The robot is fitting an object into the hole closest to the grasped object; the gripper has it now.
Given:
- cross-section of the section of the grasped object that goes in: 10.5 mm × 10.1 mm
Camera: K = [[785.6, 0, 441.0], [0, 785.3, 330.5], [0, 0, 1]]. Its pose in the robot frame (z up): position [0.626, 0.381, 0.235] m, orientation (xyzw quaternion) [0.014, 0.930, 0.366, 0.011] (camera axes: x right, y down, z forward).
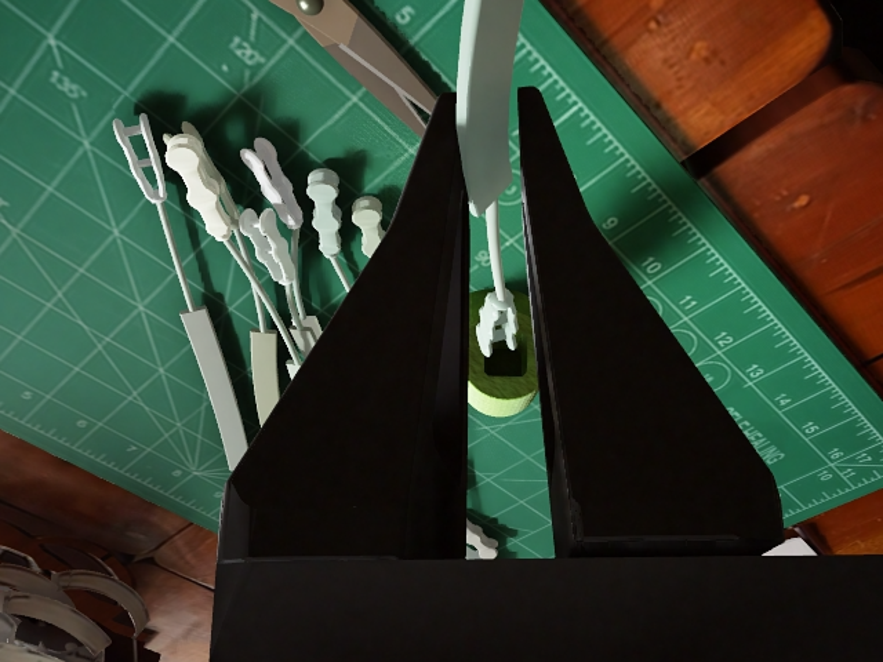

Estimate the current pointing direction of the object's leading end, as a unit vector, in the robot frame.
[0.07, 0.90, -0.42]
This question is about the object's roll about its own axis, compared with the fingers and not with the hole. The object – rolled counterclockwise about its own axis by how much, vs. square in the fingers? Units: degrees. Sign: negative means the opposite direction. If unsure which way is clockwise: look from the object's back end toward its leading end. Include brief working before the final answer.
Across its leading end, its midline runs from (479, 345) to (511, 337)
Square in the fingers, that would run from (478, 341) to (512, 341)
So it's rolled about 16° counterclockwise
Final answer: 16
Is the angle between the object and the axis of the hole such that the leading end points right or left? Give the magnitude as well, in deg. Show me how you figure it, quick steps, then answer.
Leading end at (495, 341)
50 mm back along its center line: (515, 265)
If it were straight, that would be at (505, 292)
The difference has a component of 10.4 px right
At about 4.24 px/mm, that's 10.4 / 4.24 = 2.5 mm
Its back end leans asin(2.5 / 50) = 3° that way, so its leading end points left
Final answer: left, 3 degrees
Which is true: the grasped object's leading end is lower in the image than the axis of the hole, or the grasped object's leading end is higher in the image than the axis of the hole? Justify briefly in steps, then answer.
Leading end at (495, 341), hole at (505, 354)
Gap along the axis ≈ 9.9 mm
Pushed straight in, it lands at (493, 348)
Its miss has a component of 5.5 px toward the top of the picture
Scale that way ≈ 3.16 px/mm
Offset = 5.5 / 3.16 = 1.7 mm
Final answer: higher
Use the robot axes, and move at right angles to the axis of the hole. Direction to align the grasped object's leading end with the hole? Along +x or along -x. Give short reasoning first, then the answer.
Move right ≈ 3.7 mm, along [-1.00, 0.02, 0.00]
Move toward the bottom of the picture ≈ 1.7 mm, along [0.01, 0.54, 0.84]
x: 3.7 × -1.0 + 1.7 × 0.01 = -3.7 mm
Final answer: -x
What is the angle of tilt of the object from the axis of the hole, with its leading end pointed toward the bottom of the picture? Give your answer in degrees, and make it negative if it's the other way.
8
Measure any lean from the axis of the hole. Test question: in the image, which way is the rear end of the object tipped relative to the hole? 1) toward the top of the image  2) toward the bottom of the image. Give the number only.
1
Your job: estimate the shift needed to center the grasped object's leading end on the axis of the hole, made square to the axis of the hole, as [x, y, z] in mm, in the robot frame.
[-3.7, 1.0, 1.5]
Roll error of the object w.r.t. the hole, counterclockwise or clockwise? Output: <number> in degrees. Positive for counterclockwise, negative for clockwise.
17
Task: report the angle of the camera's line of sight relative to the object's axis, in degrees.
22 degrees
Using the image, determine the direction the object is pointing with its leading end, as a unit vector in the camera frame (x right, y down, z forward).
[-0.03, 0.37, 0.93]
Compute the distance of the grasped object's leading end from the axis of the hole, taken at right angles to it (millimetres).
4.1 mm
